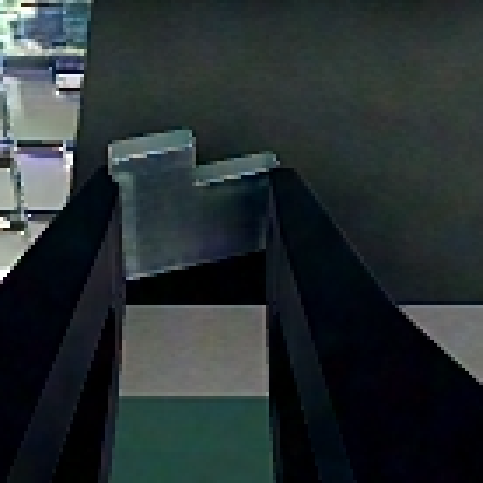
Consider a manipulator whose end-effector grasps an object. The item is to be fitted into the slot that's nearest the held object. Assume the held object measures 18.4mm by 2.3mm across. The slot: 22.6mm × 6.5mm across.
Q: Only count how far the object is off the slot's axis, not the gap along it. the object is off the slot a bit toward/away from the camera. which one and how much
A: toward, 2.5 mm
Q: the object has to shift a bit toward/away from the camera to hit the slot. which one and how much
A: away, 2.5 mm
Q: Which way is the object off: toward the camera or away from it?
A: Toward the camera, 2.5 mm.
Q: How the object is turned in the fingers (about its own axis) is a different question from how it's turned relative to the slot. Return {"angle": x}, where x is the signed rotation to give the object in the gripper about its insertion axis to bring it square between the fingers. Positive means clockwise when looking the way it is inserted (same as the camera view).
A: {"angle": 15}
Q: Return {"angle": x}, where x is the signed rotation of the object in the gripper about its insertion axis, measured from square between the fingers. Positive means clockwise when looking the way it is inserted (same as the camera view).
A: {"angle": -15}
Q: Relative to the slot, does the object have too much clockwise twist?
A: No.
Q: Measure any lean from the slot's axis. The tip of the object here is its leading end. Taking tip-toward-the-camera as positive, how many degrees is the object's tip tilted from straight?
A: 8 degrees
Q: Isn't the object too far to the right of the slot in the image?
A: No
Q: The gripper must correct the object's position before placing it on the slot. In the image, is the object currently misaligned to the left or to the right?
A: To the left
